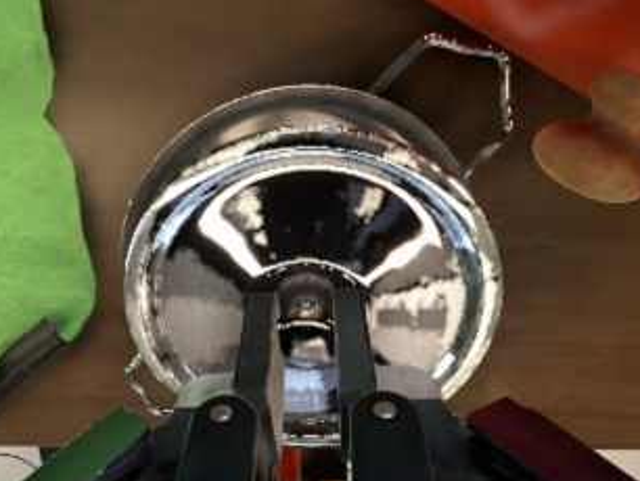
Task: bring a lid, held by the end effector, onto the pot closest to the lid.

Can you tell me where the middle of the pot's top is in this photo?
(299, 274)
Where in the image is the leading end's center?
(306, 312)
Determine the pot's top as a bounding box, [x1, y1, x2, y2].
[120, 83, 476, 405]
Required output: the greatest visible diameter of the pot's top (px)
359
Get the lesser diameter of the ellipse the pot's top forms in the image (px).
316
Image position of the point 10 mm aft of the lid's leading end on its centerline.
(306, 335)
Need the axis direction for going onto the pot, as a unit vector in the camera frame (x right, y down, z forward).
[-0.05, -0.53, 0.85]
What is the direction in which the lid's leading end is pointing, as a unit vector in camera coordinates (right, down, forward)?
[0.08, -0.53, 0.84]
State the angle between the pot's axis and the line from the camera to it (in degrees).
30
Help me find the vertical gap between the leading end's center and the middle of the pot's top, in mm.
11
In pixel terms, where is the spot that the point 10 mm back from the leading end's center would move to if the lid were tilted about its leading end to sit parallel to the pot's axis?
(311, 334)
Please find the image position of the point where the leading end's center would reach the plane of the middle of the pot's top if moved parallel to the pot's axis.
(301, 292)
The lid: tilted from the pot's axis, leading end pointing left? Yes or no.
no
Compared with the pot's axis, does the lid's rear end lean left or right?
left
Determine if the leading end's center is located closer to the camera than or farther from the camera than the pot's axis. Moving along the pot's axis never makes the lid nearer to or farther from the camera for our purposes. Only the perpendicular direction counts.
farther
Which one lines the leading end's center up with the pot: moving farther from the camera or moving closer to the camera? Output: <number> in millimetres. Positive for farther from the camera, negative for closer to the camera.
-6
